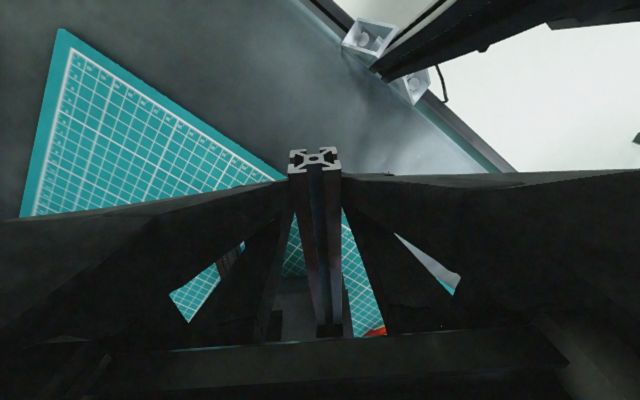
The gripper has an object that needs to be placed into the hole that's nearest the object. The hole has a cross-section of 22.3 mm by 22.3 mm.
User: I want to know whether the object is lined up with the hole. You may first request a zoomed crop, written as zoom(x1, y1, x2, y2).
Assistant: zoom(260, 250, 380, 370)
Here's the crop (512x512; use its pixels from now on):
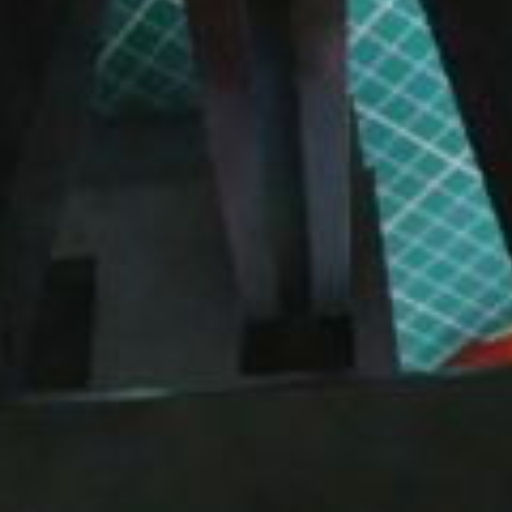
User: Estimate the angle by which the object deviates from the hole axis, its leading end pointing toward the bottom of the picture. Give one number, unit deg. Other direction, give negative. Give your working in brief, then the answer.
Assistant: Leading end at [292, 261]
50 mm back along its center line: [278, 123]
If it were straight, that would be at [279, 180]
The difference has a component of 58.5 px toward the top of the picture
At about 6.62 px/mm, that's 58.5 / 6.62 = 8.8 mm
Its tail end leans asin(8.8 / 50) = 10° that way, so its leading end points toward the bottom of the picture
So: 10
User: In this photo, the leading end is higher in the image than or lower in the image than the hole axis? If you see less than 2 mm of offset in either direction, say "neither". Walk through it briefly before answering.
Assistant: Leading end at [292, 261], hole at [293, 304]
Gap along the axis ≈ 4.6 mm
Pushed straight in, it lands at [293, 267]
Its miss has a component of 37.0 px toward the top of the picture
Scale that way ≈ 5.76 px/mm
Offset = 37.0 / 5.76 = 6.4 mm
So: Higher
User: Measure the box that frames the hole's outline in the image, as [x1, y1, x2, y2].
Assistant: [234, 237, 357, 376]
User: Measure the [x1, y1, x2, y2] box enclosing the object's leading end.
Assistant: [239, 205, 350, 322]
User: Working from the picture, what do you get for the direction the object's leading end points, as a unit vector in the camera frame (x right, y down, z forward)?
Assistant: [0.07, 0.78, 0.62]
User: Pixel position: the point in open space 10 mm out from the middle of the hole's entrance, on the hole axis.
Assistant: [291, 292]
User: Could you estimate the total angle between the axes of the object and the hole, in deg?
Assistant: 10°
